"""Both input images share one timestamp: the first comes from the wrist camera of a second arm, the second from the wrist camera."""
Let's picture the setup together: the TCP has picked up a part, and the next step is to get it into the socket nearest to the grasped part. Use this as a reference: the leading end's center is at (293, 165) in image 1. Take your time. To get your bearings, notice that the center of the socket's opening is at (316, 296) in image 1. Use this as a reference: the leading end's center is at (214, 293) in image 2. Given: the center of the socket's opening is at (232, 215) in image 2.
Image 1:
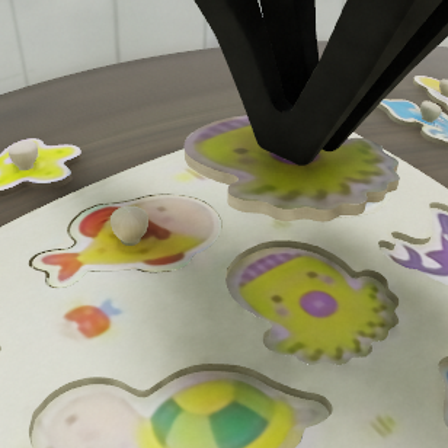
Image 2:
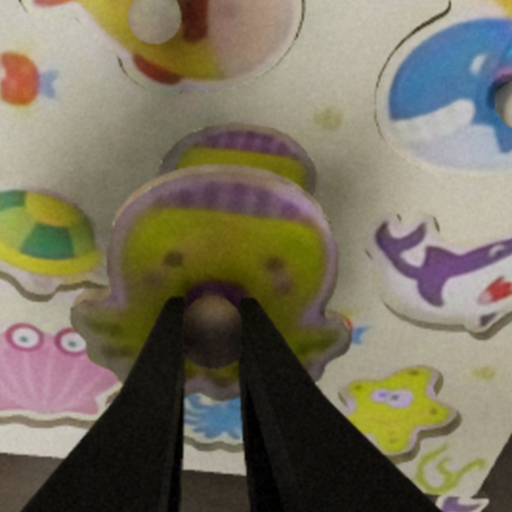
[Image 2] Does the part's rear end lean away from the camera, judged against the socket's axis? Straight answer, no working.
no
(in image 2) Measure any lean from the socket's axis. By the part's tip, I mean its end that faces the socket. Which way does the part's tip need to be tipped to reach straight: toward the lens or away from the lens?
Toward the lens, by 4°.
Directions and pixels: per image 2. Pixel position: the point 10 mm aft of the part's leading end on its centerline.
(216, 327)
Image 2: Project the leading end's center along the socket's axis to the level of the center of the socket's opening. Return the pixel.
(204, 177)
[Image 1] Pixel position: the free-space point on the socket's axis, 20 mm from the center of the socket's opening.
(330, 251)
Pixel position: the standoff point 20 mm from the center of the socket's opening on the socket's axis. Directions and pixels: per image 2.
(239, 259)
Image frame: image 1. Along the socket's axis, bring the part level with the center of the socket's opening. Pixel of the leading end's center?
(268, 287)
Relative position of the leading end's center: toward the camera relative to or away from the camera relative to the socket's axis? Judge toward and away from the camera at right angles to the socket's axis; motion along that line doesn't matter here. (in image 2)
toward
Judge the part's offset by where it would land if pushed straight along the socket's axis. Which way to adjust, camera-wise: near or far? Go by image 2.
Far.
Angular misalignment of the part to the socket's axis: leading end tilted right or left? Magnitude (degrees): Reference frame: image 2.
1° right
